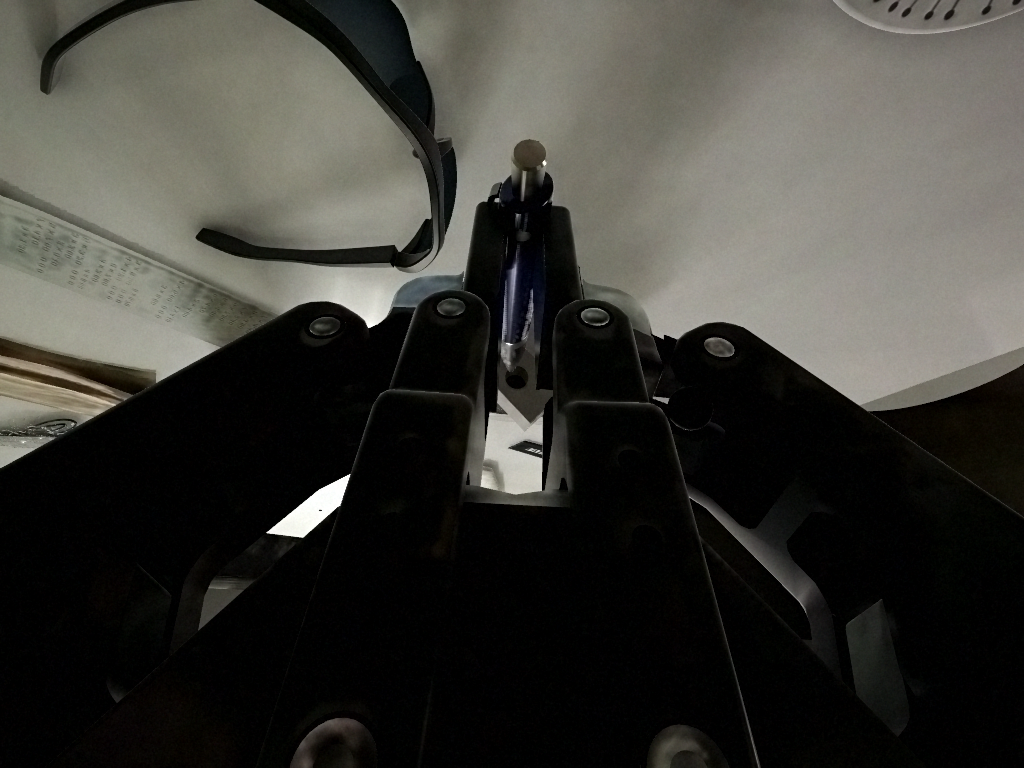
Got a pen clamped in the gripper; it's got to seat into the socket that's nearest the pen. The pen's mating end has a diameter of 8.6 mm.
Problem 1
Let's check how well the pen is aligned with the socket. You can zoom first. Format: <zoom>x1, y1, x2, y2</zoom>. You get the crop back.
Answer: <zoom>450, 320, 550, 420</zoom>
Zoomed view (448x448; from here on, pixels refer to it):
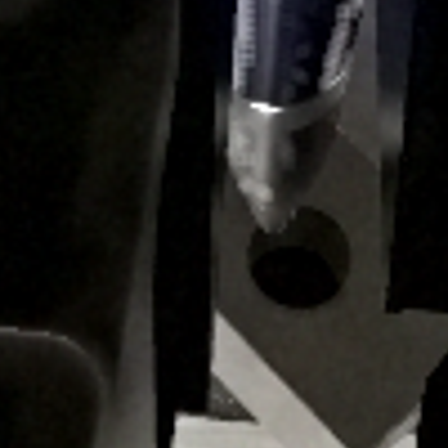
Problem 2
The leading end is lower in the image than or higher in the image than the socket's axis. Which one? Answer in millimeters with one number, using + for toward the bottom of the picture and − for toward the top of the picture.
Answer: -0.3
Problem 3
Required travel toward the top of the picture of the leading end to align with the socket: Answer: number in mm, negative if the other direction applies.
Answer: -0.3
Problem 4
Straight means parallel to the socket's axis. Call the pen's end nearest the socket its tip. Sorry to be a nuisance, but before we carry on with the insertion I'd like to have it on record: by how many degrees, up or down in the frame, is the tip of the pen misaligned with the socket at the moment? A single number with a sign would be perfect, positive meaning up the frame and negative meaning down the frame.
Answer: -3.5°
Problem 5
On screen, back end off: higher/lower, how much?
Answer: Higher, 3.5°
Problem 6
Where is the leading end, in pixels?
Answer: (270, 223)
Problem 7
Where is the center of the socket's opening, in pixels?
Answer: (299, 257)
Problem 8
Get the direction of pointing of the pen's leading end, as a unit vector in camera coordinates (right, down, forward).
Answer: [-0.03, 0.24, 0.97]
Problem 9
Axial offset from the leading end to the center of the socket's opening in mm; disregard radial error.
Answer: Can't tell exactly from nearly end-on: probably 0 to 21 mm. A side view would settle it.
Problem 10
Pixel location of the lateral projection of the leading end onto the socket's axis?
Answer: (306, 227)
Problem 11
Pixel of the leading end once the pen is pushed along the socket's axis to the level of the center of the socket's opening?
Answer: (265, 253)
